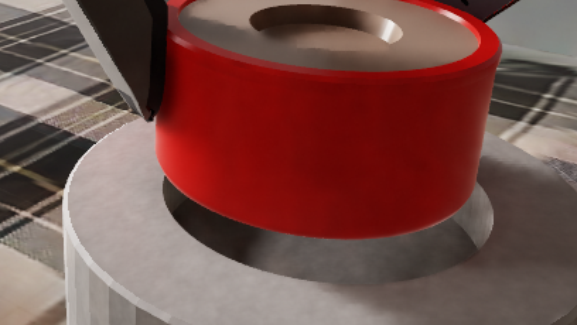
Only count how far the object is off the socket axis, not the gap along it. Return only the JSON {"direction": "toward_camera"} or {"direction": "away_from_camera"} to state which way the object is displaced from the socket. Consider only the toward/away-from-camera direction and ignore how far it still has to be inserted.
{"direction": "away_from_camera"}

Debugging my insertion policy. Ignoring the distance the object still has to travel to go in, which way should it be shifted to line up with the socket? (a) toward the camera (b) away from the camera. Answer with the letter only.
a

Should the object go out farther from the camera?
No

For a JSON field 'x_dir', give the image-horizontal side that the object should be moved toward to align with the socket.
right

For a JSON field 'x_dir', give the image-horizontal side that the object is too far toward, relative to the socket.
left

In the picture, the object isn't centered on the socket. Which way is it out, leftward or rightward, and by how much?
Leftward, 2 mm
